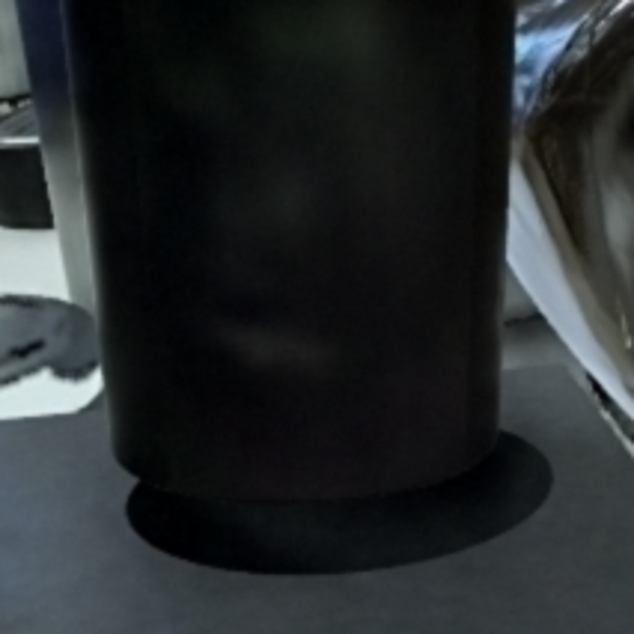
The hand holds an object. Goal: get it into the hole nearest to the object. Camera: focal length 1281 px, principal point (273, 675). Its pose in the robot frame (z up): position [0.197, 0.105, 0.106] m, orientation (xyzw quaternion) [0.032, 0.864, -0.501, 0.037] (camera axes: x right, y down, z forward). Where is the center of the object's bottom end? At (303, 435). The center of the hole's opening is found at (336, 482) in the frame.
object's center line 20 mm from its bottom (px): (297, 249)
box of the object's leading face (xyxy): [110, 379, 498, 507]
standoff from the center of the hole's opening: 3.9 mm
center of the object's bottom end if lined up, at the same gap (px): (334, 448)
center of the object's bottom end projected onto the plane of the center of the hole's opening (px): (306, 468)
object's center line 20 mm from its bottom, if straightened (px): (287, 250)
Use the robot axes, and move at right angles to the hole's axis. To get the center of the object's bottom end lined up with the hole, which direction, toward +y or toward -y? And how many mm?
5.2 mm +y
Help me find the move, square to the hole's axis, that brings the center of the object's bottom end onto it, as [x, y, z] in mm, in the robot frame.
[-3.1, 5.2, 0.0]
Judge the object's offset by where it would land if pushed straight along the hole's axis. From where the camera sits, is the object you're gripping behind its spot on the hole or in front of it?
Behind
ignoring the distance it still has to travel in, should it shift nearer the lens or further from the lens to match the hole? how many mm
nearer the lens, 5.2 mm
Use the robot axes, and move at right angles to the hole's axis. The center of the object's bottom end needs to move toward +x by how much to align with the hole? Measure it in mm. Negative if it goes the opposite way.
-3.1
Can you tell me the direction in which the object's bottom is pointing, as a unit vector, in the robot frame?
[0.05, 0.01, -1.00]
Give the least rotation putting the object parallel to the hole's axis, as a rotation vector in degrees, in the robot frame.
[-1, 3, 0]
